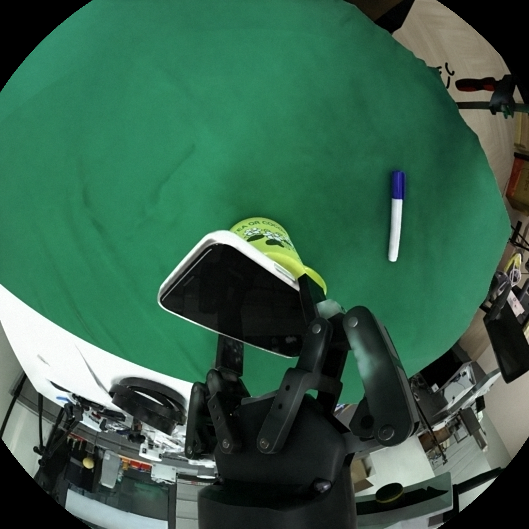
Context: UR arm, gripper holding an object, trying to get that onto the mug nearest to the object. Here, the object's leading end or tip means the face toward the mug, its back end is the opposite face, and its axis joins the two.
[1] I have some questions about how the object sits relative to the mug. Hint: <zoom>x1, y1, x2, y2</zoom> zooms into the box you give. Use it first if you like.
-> <zoom>110, 180, 390, 460</zoom>
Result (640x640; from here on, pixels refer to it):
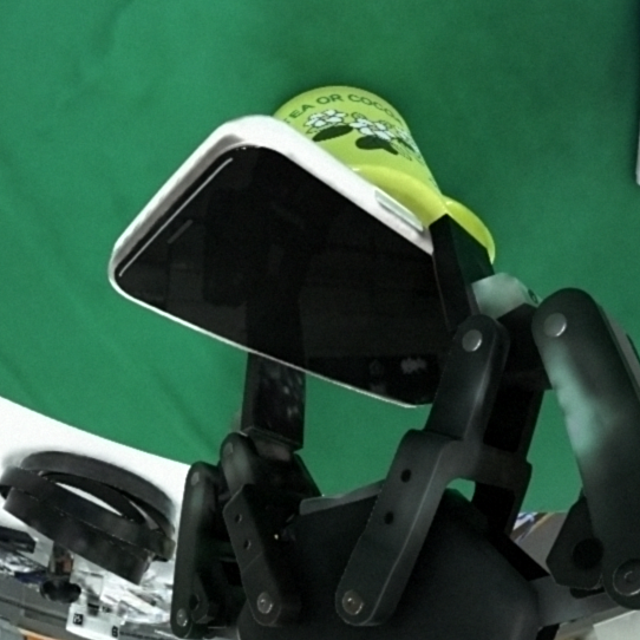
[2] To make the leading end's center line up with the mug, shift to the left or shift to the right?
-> Right
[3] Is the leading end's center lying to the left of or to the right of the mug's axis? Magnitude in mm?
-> 4.3 mm left
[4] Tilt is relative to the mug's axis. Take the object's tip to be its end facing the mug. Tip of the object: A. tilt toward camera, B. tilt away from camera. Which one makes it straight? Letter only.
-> B
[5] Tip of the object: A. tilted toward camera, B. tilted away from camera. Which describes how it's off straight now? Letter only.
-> A
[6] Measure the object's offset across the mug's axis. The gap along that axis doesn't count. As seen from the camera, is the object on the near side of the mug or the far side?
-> near
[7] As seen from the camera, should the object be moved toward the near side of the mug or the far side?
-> far
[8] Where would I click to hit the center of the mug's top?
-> (352, 267)
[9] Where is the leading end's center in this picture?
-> (343, 286)
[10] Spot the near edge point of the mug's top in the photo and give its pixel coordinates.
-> (339, 167)
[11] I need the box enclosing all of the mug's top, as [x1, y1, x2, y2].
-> [242, 168, 459, 344]
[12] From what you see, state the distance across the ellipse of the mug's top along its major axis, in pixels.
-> 218
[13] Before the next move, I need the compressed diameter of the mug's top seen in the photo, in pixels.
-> 175
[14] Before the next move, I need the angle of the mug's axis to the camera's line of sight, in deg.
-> 37
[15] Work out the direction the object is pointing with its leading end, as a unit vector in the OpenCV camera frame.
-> [-0.08, -0.68, 0.72]
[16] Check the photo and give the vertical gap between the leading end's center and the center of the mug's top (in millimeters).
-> 28.2
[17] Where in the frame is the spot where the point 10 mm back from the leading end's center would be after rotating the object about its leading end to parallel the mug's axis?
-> (345, 307)
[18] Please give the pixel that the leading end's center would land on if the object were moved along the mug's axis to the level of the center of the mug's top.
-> (336, 237)
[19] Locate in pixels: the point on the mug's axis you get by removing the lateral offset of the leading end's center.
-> (361, 317)
